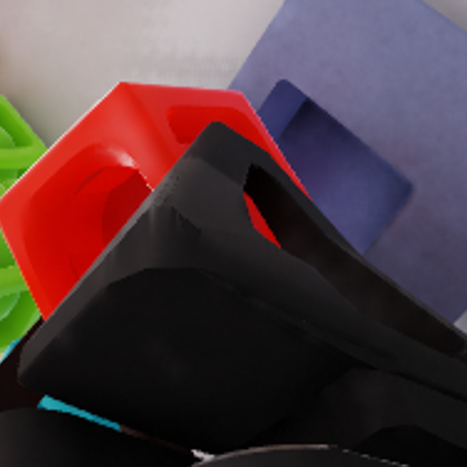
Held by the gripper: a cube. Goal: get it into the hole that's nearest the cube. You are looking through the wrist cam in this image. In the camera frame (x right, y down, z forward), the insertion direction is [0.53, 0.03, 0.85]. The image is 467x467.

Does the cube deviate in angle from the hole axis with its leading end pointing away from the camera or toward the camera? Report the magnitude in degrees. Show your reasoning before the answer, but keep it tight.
Leading end at (222, 219)
30 mm back along its center line: (145, 240)
If it were straight, that would be at (143, 240)
The difference has a component of 1.8 px toward the camera
At about 4.0 px/mm, that's 1.8 / 4.0 = 0.4 mm
Its rear end leans asin(0.4 / 30) = 1° that way, so its leading end points away from the camera
So: 1 degree away
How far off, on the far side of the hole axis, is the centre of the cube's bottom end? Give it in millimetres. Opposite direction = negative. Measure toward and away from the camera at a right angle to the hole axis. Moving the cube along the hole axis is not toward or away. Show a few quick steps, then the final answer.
Leading end at (222, 219), hole at (296, 197)
Gap along the axis ≈ 24.2 mm
Pushed straight in, it lands at (267, 206)
Its miss has a component of 29.3 px away from the camera
Scale that way ≈ 3.4 px/mm
Offset = 29.3 / 3.4 = 8.6 mm
So: 8.6
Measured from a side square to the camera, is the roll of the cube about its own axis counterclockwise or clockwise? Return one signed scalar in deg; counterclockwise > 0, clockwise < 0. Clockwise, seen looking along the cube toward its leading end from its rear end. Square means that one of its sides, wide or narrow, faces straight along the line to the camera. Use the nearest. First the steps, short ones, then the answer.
Across its leading end, its midline runs from (176, 141) to (270, 299)
Square to the camera, that would run from (196, 130) to (248, 308)
So it's rolled about 17° counterclockwise
So: 17
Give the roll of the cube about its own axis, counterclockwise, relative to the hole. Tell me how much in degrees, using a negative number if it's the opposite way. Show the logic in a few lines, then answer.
Across its leading end, its midline runs from (176, 141) to (270, 299)
Matched to the hole, that would run from (161, 159) to (289, 283)
So it's rolled about 17° clockwise
So: -17
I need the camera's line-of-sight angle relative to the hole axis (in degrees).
25
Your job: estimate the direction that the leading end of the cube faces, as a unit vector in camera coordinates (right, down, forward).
[0.52, 0.04, 0.86]
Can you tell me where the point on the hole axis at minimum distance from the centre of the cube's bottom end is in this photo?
(253, 210)
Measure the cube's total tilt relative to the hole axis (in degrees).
1
